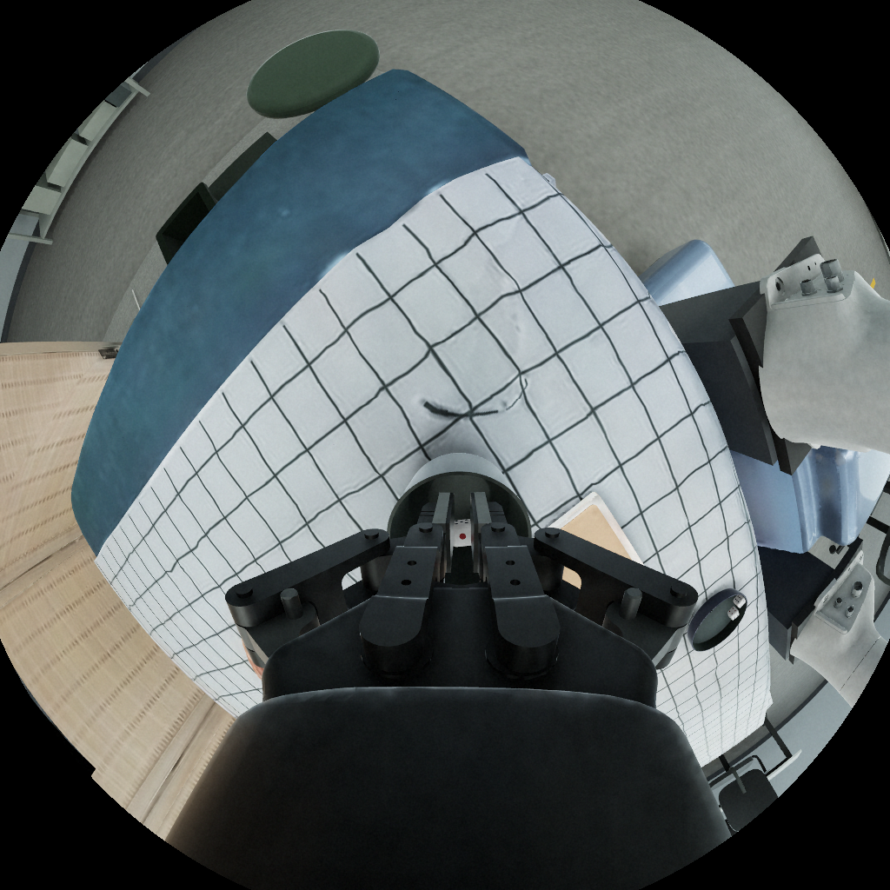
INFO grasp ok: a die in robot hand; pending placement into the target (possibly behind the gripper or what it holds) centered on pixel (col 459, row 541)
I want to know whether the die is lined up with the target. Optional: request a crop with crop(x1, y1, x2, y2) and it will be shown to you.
crop(380, 330, 620, 570)
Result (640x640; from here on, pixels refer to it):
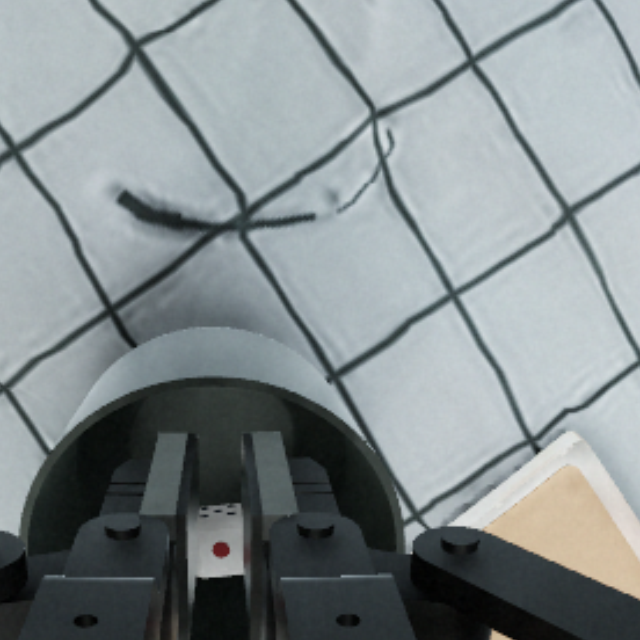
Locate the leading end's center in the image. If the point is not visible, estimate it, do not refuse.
(221, 530)
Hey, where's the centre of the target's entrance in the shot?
(211, 562)
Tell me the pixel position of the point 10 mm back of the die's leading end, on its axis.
(221, 547)
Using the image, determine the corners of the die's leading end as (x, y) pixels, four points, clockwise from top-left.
(189, 506), (247, 499), (253, 554), (195, 561)
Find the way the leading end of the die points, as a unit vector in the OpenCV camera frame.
[0.06, -0.05, 1.00]
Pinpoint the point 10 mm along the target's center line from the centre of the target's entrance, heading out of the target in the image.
(211, 588)
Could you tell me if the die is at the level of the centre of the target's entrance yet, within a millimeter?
Yes
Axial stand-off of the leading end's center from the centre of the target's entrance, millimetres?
0.7 mm
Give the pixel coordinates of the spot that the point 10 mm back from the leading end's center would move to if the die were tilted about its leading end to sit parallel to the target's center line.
(222, 555)
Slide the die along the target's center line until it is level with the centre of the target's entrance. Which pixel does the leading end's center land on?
(221, 529)
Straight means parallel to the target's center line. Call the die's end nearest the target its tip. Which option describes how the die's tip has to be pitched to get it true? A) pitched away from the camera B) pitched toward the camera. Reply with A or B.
B
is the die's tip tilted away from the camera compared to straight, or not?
yes
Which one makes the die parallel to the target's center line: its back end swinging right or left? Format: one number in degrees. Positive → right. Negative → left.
1
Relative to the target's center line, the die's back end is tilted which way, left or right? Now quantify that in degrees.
Left, 1°
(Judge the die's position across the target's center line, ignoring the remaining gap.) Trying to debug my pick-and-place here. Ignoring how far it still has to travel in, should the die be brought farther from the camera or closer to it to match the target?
Farther
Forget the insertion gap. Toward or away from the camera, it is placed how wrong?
Too much toward the camera
